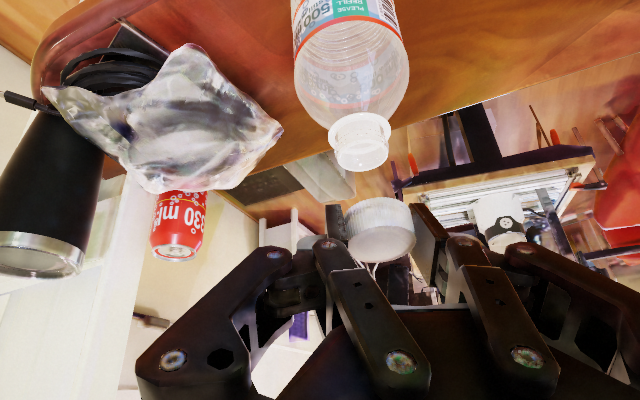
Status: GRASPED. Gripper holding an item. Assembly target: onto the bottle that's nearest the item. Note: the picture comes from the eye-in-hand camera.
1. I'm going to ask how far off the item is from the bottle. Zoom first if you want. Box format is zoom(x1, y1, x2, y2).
zoom(300, 90, 460, 250)
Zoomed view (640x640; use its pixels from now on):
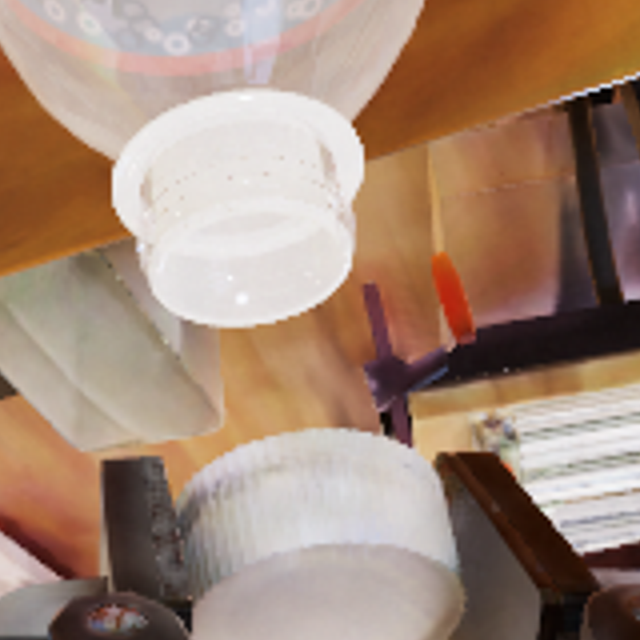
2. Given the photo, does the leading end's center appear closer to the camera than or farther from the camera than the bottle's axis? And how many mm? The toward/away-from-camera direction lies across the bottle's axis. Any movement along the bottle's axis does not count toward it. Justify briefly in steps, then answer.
Leading end at (304, 512), bottle at (250, 270)
Gap along the axis ≈ 33.8 mm
Pushed straight on, it lands at (267, 266)
Its miss has a component of 1.7 px closer to the camera
Scale that way ≈ 4.7 px/mm
Offset = 1.7 / 4.7 = 0.4 mm
So: 0.4 mm closer
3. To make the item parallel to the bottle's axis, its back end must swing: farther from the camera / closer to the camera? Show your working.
If it were straight, the item would be seen about 64° from end-on
It's seen about 54° from end-on
Its back end leans 64 - 54 = 10° closer to the camera, so its leading end points farther from the camera
So: farther
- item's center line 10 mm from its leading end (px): (318, 587)
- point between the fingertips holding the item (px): (293, 532)
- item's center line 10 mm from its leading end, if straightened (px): (316, 595)
